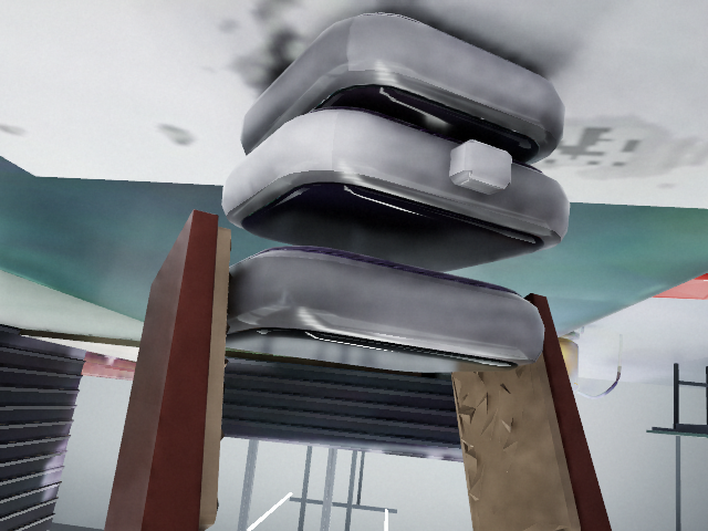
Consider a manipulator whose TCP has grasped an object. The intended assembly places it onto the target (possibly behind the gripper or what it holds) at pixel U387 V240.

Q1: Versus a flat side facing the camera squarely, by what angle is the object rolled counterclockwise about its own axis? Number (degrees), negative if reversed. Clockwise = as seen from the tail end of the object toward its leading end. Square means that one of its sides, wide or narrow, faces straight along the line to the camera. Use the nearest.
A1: -28

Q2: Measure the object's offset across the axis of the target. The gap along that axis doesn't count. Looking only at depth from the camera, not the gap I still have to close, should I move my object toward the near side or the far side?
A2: Toward the near side.

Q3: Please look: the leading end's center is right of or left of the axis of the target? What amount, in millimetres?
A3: Left, 2.9 mm

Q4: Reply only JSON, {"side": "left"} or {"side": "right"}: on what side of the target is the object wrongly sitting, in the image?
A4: {"side": "left"}
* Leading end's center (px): (366, 273)
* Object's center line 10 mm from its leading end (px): (360, 333)
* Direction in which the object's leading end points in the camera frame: [0.10, -0.97, 0.22]
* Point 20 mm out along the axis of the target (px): (375, 360)
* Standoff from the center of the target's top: 5.7 mm
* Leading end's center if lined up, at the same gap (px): (384, 273)
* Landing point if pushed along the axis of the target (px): (369, 241)
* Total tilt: 0 degrees
